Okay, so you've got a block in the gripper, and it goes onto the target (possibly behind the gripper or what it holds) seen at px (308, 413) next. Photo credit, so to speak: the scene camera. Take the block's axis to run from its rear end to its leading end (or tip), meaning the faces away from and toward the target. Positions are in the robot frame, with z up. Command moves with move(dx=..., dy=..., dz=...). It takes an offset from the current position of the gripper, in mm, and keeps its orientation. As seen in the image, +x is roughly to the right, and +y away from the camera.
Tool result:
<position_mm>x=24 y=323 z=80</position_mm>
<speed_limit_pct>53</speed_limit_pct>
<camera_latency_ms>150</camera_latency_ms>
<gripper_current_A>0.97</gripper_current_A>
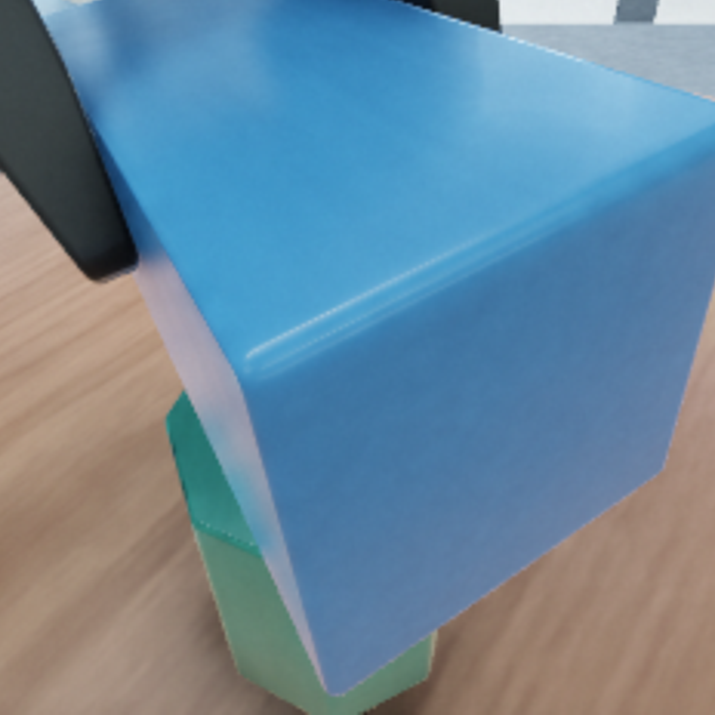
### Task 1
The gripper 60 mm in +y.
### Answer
move(dx=0, dy=60, dz=0)
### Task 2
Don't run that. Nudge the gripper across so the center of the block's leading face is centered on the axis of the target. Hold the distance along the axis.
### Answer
move(dx=0, dy=3, dz=0)
